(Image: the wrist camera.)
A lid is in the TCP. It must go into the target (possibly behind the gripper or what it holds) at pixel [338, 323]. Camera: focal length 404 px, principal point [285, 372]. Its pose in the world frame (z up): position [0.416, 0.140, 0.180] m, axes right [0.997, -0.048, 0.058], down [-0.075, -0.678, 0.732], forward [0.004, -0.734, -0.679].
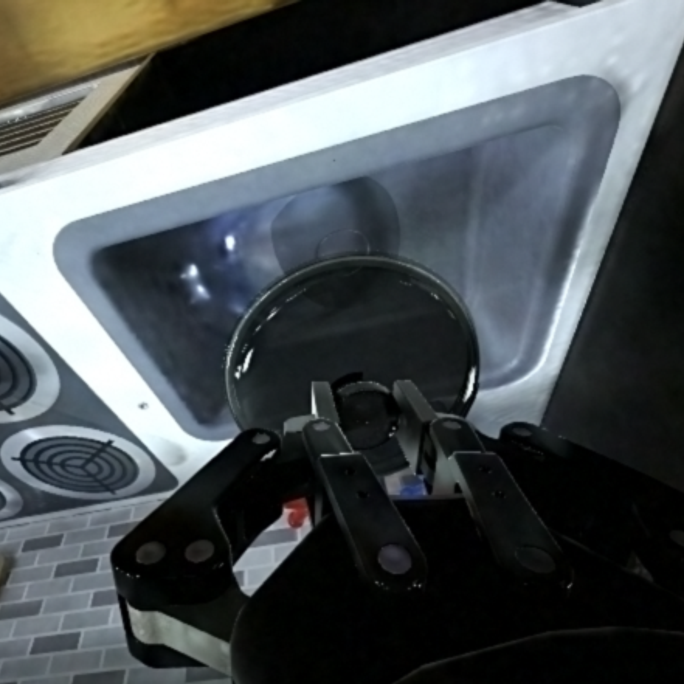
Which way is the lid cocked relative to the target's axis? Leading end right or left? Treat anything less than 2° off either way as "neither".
left

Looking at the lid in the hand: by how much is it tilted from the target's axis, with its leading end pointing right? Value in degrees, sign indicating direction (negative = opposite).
-3

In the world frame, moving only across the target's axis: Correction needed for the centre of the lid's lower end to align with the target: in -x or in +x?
+x

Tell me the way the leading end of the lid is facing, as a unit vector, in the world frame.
[0.01, -0.31, -0.95]

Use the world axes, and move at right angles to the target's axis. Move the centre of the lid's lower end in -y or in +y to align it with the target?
-y

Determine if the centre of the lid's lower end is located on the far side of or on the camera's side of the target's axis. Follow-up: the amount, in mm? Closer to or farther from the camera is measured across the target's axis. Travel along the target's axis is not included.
camera's side, 10 mm

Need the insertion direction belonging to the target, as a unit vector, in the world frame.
[0.00, 0.00, -1.00]

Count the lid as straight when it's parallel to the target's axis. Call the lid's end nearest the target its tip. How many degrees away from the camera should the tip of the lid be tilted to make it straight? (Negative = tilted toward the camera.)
-18°

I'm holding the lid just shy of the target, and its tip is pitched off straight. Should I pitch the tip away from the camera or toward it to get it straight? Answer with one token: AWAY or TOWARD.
TOWARD
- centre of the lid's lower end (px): [349, 377]
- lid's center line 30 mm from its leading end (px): [361, 414]
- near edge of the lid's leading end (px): [319, 255]
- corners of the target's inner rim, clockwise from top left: [79, 254], [589, 112], [520, 371], [207, 433]
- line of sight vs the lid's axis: 32°
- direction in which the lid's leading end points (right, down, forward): [-0.03, -0.49, 0.87]
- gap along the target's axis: 51 mm
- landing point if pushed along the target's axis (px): [334, 310]
